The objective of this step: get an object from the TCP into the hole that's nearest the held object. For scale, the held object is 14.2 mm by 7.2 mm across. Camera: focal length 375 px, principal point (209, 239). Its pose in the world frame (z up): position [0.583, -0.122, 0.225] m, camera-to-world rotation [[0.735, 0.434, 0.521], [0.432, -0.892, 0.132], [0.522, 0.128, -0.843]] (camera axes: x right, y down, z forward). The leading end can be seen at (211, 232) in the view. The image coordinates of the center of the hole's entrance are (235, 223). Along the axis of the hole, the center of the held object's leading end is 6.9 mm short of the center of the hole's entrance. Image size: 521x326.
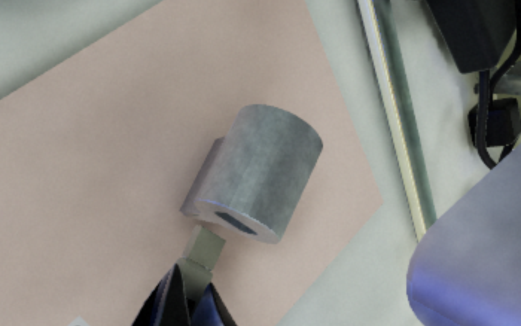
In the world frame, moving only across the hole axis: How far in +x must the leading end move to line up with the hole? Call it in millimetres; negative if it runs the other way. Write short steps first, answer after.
Move right ≈ 6.4 mm, along [0.84, 0.00, 0.54]
Move away from the camera ≈ 0.0 mm, along [0.54, 0.00, -0.84]
x: 6.4 × 0.84 + 0.0 × 0.54 = 5.4 mm
Answer: +5.4

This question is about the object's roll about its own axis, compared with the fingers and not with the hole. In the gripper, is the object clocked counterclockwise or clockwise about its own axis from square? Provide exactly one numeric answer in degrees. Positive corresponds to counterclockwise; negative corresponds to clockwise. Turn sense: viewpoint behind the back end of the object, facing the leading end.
-7

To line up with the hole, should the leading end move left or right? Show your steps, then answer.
Leading end at (211, 232), hole at (235, 223)
Gap along the axis ≈ 6.9 mm
Pushed straight in, it lands at (219, 215)
Its miss has a component of 18.1 px left
Scale that way ≈ 2.81 px/mm
Offset = 18.1 / 2.81 = 6.4 mm
Answer: Right

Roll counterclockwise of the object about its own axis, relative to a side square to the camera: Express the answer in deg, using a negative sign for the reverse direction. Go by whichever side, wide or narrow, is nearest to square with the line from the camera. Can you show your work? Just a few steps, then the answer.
Across its leading end, its midline runs from (198, 225) to (223, 239)
Square to the camera, that would run from (195, 225) to (226, 239)
So it's rolled about 33° clockwise
Answer: -33

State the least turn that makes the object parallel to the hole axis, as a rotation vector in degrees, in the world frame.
[1, 0, -1]

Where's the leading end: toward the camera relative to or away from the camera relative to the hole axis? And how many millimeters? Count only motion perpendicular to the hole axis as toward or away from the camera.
Hard to tell from this view: probably between 8.0 mm toward and 3.0 mm away. I'd look again from closer, or from another side.

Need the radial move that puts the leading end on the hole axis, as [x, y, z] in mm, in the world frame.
[5.4, 0.0, 3.5]

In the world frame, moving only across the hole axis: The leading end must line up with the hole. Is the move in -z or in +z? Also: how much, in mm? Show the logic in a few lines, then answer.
Move right ≈ 6.4 mm, along [0.84, 0.00, 0.54]
Move away from the camera ≈ 0.0 mm, along [0.54, 0.00, -0.84]
z: 6.4 × 0.54 + 0.0 × -0.84 = 3.5 mm
Answer: +z, 3.5 mm

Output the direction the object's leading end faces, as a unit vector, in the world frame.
[-0.01, 1.00, -0.02]

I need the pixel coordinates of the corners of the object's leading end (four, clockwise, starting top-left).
(195, 224), (202, 225), (226, 240), (219, 239)

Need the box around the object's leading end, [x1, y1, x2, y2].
[195, 224, 226, 240]

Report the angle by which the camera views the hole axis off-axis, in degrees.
78°

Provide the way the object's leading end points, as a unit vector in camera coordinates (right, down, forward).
[0.41, -0.90, 0.14]

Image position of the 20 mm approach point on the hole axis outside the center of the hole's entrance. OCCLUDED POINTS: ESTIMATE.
(211, 274)
